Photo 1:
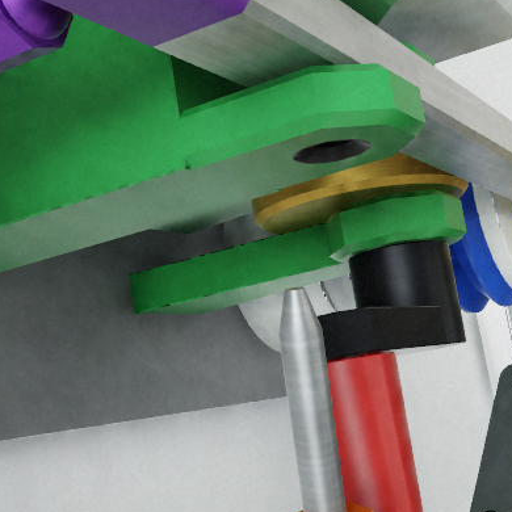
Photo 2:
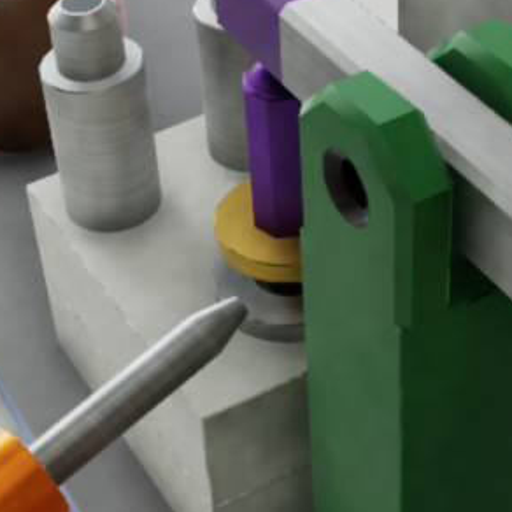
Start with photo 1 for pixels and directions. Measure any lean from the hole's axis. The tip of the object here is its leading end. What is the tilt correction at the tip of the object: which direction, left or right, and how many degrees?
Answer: Left, 2°

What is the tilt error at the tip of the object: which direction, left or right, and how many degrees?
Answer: Right, 2°

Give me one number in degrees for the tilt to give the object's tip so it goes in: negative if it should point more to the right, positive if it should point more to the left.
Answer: +2°

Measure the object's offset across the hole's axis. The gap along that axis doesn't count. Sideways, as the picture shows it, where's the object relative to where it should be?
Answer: Too far left

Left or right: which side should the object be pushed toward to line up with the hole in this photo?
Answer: right

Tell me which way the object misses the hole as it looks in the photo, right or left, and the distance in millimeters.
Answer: Left, 7.9 millimeters

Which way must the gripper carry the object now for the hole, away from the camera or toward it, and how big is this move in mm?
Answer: Toward the camera, 6.4 mm.

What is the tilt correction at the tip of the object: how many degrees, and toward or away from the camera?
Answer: 15° away from the camera

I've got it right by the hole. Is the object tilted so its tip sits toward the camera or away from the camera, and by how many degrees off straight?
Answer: Tip toward the camera, 15°
